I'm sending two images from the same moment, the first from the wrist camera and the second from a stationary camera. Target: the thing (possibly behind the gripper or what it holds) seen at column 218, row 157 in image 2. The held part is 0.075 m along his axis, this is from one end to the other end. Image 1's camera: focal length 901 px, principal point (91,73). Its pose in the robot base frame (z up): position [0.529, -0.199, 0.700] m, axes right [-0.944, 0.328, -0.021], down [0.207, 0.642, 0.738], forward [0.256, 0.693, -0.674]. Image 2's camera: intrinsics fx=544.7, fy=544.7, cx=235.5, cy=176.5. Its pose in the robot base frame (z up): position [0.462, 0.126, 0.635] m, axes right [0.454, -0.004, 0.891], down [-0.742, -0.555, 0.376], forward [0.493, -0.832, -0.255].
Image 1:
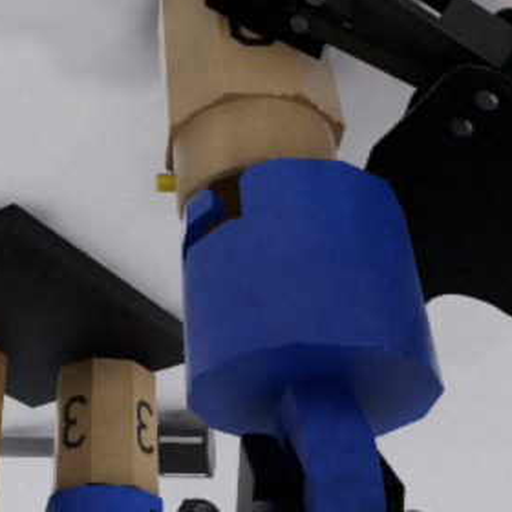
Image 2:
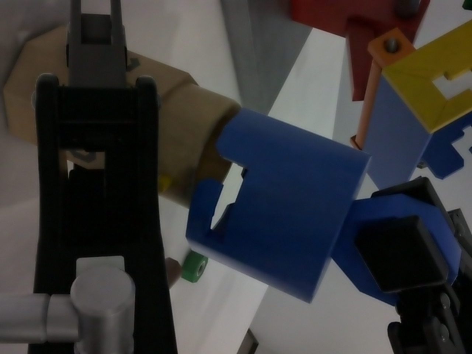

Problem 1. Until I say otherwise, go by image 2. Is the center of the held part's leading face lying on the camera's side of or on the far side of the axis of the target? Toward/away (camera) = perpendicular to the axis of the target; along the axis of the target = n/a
Camera's side
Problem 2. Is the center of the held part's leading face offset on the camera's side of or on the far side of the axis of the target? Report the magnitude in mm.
2 mm to the camera's side
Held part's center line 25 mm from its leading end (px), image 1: (302,323)
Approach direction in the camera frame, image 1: [0.02, -0.74, 0.67]
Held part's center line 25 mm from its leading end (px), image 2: (293,208)
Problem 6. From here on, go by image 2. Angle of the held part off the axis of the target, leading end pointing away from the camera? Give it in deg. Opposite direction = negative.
-1
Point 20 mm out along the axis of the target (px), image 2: (273,180)
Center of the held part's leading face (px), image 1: (289,221)
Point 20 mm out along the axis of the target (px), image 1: (270,289)
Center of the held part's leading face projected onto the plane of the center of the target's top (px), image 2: (210,173)
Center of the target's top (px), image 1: (260,212)
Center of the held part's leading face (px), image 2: (222,178)
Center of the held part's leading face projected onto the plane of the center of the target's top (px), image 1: (286,204)
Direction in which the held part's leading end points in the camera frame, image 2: [-0.90, -0.37, 0.24]
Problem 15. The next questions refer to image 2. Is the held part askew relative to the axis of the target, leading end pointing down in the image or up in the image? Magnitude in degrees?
1 deg down
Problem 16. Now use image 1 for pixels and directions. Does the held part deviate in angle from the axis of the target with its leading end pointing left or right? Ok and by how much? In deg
1 deg right
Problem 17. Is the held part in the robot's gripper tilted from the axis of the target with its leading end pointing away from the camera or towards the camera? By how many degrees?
0 deg
